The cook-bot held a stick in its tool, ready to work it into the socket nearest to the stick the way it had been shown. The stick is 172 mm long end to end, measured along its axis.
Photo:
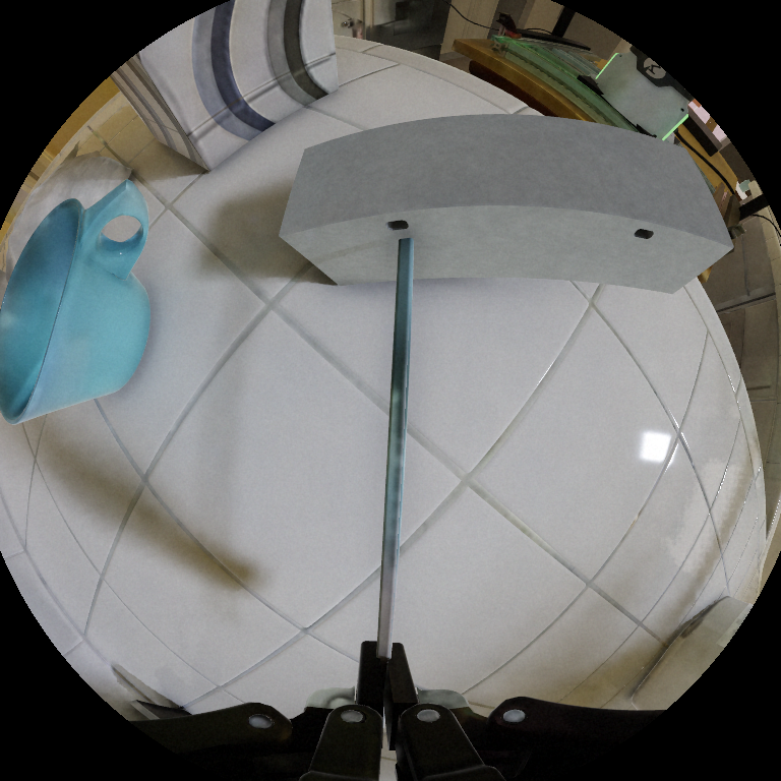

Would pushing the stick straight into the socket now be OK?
No. Tilt the stick's back end 3.2 deg away from the camera, pivoting on its leading end. Move the stick 3 mm left and 5 mm towards the camera. Then guide it straight in.
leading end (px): (406, 240)
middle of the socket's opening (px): (397, 225)
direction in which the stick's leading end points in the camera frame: [0.05, -0.99, 0.12]
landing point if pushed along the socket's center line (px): (406, 235)
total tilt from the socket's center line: 3.2 deg
